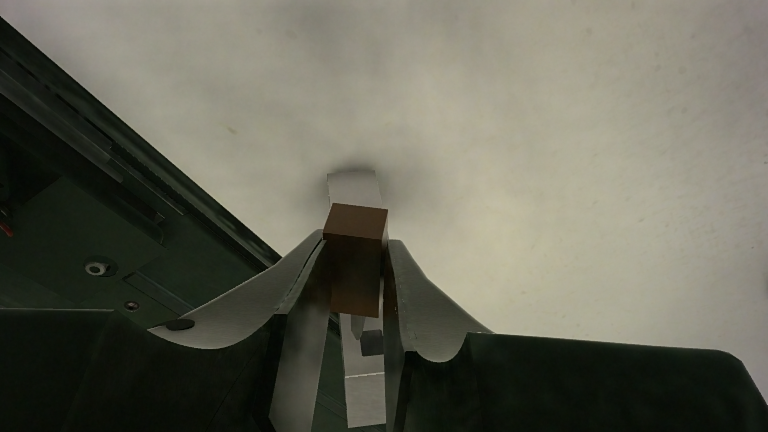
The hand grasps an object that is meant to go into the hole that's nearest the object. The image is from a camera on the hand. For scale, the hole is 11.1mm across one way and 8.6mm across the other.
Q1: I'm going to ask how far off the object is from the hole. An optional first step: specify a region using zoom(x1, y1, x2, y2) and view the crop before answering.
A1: zoom(310, 270, 440, 400)
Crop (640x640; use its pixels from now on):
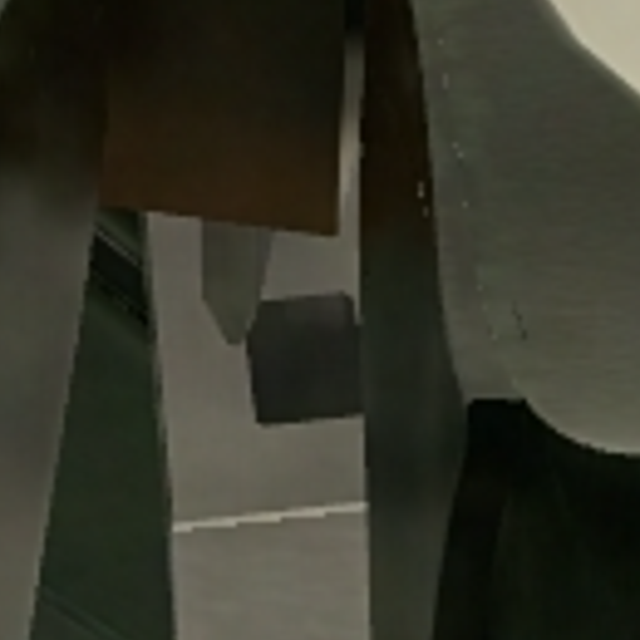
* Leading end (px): (238, 325)
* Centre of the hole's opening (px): (305, 357)
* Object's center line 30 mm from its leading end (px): (238, 42)
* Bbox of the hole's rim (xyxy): [240, 291, 371, 427]
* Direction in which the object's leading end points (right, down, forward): [-0.03, 0.75, 0.66]
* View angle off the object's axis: 35°
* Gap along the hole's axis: 11.4 mm
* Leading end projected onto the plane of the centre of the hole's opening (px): (241, 416)
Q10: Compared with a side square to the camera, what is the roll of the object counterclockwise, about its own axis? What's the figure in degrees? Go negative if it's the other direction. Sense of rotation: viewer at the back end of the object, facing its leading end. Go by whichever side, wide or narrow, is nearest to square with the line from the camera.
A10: -11
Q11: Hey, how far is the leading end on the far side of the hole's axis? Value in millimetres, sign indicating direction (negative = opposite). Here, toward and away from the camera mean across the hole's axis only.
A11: -5.0
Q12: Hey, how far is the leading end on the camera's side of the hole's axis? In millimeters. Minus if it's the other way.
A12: 5.0
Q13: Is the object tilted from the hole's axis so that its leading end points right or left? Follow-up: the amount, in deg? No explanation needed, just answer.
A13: Left, 1°
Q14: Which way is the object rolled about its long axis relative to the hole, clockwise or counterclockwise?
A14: Clockwise
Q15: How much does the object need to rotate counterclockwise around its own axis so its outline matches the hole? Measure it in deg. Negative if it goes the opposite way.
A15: 16
